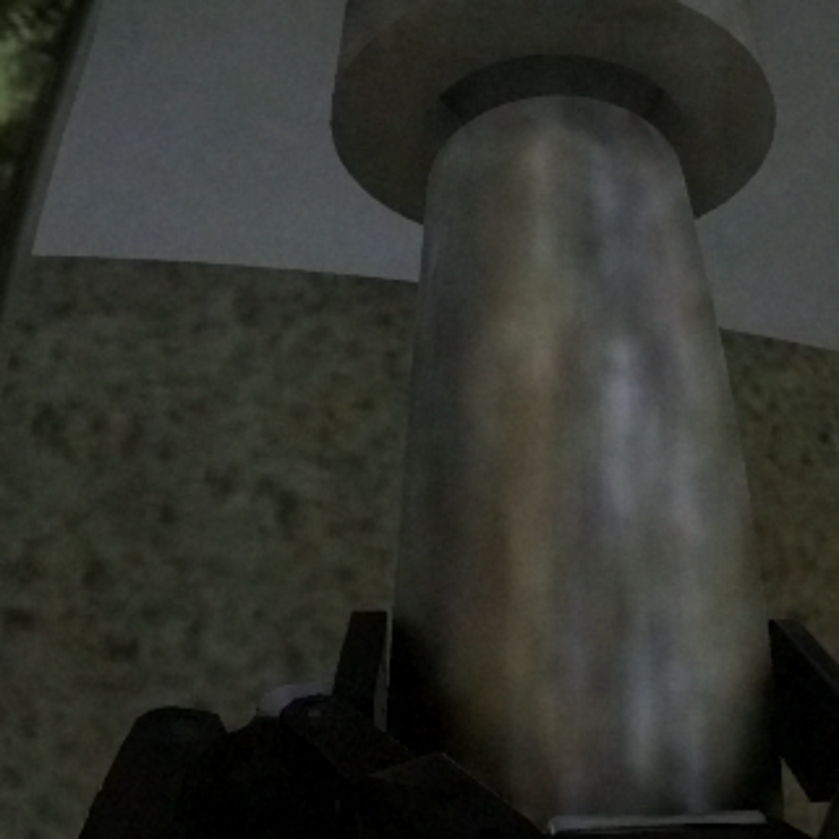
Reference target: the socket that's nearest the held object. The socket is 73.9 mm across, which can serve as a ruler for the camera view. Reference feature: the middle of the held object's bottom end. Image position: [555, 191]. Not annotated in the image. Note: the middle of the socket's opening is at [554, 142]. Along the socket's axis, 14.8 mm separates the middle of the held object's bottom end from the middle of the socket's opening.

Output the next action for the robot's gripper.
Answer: Tilt the held object's tail end 11° away from the viewer, pivoting on its leading end. Move the held object 4 mm toward the viewer. Then push it straight in.
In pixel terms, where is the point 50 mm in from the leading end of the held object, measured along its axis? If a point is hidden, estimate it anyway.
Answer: [566, 337]
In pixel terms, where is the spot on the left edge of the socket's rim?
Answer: [423, 148]
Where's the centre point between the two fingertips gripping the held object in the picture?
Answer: [566, 638]
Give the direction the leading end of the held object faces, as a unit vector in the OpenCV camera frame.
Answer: [0.02, -0.92, 0.38]
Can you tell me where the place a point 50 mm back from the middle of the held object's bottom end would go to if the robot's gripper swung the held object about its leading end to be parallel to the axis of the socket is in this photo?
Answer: [560, 356]
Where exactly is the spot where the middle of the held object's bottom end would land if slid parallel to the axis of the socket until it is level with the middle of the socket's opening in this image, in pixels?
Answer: [554, 150]
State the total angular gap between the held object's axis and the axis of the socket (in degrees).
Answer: 11°
